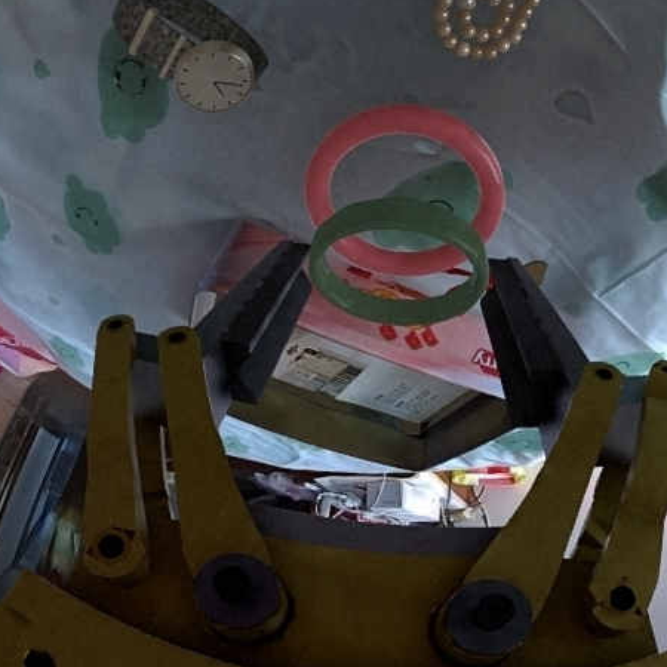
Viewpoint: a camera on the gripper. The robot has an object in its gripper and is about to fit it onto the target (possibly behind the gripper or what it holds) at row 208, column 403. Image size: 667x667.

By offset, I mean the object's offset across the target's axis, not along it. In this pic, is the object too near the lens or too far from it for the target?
Too far

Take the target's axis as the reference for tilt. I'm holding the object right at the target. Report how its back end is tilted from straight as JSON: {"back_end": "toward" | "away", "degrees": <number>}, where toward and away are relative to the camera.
{"back_end": "away", "degrees": 10}

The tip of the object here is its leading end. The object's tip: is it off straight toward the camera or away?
Toward, by 10°.

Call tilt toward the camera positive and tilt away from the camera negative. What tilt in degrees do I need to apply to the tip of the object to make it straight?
-10°
